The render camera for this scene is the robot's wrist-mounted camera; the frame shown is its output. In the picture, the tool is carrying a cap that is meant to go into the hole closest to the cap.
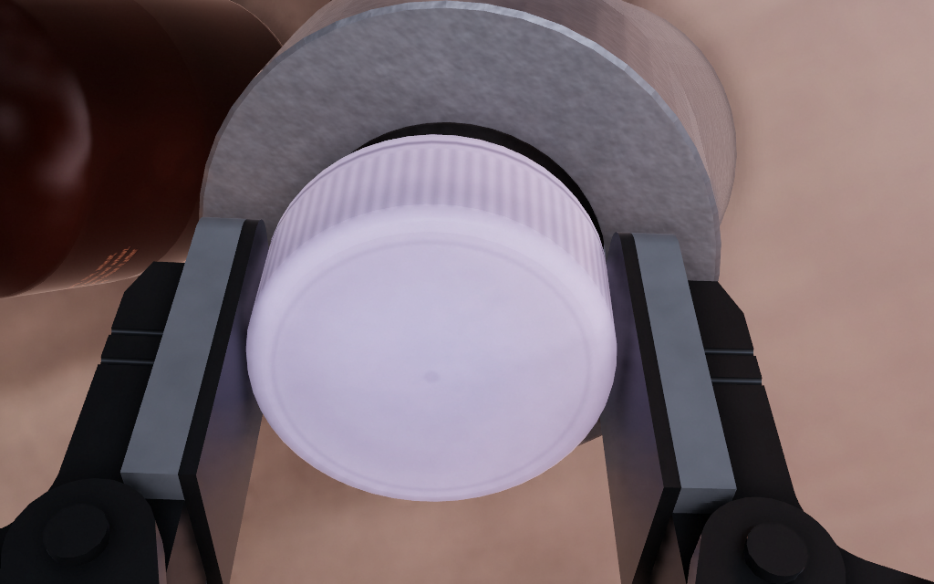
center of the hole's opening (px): (453, 265)
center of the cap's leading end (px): (437, 283)
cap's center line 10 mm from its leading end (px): (436, 330)
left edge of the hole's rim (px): (305, 227)
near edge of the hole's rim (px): (489, 127)
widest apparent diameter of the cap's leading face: 335 px
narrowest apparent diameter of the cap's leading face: 278 px
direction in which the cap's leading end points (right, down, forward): [-0.01, -0.56, 0.83]
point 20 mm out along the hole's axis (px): (433, 344)
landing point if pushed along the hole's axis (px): (452, 225)
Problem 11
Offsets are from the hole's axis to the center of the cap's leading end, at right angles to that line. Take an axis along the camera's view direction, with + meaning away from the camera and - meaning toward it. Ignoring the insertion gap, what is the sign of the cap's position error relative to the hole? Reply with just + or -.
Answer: -
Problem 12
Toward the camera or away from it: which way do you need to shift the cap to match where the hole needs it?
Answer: Away
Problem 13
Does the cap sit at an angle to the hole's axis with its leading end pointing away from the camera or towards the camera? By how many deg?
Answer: 1° towards
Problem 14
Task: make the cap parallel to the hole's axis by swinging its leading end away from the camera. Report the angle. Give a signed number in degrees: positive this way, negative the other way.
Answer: 1
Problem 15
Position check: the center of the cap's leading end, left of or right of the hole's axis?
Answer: left
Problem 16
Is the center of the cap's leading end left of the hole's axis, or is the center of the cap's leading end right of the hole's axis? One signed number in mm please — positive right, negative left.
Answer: -1.4
